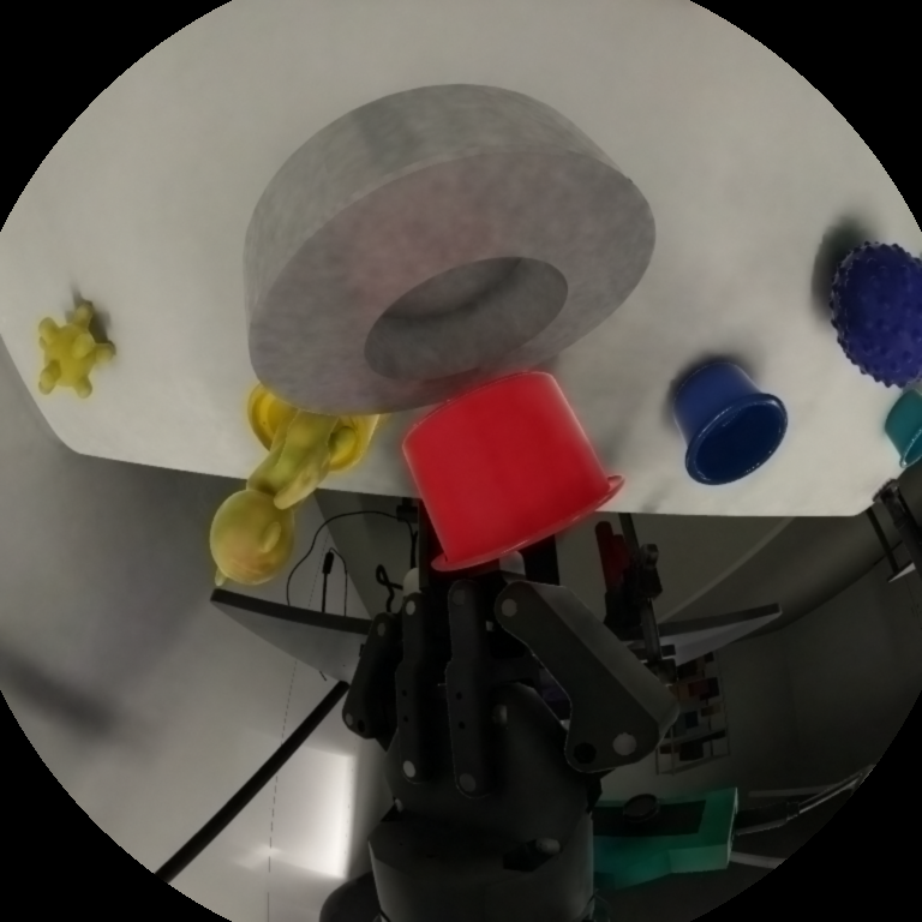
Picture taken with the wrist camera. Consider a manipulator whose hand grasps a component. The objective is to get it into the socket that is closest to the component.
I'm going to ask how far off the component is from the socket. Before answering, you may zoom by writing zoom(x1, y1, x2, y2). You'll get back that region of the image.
zoom(220, 140, 710, 630)
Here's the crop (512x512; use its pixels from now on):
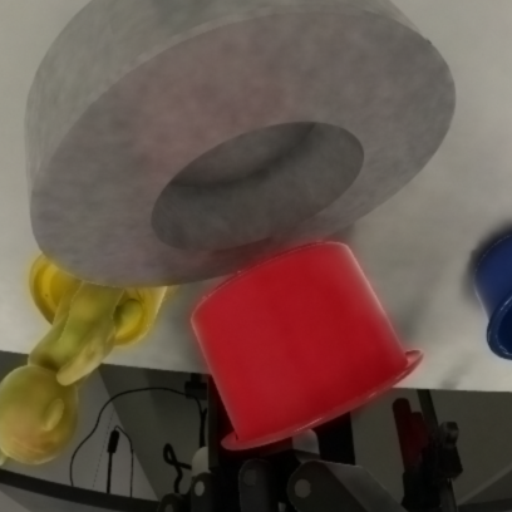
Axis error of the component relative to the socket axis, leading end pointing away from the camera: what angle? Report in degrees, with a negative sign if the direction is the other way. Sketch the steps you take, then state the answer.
If it were straight, the component would be seen about 76° from end-on
It's seen about 77° from end-on
Its rear end leans 77 - 76 = 1° away from the camera, so its leading end points toward the camera
=> -1
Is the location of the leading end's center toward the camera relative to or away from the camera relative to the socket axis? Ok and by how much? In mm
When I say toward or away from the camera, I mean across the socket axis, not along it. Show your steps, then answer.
Leading end at [268, 281], socket at [261, 198]
Gap along the axis ≈ 15.5 mm
Pushed straight in, it lands at [252, 240]
Its miss has a component of 35.5 px away from the camera
Scale that way ≈ 1.3 px/mm
Offset = 35.5 / 1.3 = 27.3 mm
=> Away, 27.3 mm
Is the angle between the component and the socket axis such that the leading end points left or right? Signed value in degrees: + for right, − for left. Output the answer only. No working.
-4
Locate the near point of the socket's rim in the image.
[240, 134]
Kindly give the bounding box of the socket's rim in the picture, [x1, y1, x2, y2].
[151, 122, 363, 251]
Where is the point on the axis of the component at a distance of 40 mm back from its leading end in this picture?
[320, 392]
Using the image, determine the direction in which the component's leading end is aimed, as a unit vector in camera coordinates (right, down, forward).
[-0.41, -0.90, 0.11]
